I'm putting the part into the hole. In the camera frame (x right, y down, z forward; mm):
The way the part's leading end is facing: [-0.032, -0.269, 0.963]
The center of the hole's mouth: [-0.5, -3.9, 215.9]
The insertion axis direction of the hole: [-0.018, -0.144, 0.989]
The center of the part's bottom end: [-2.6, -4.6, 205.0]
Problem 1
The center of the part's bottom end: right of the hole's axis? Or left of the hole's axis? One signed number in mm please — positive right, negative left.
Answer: -2.4
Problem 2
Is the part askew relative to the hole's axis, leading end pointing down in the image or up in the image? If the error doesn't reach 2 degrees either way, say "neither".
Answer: Up
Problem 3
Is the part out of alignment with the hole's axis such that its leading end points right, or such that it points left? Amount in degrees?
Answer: 1 degree left
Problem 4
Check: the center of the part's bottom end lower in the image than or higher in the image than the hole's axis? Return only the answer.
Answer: Higher
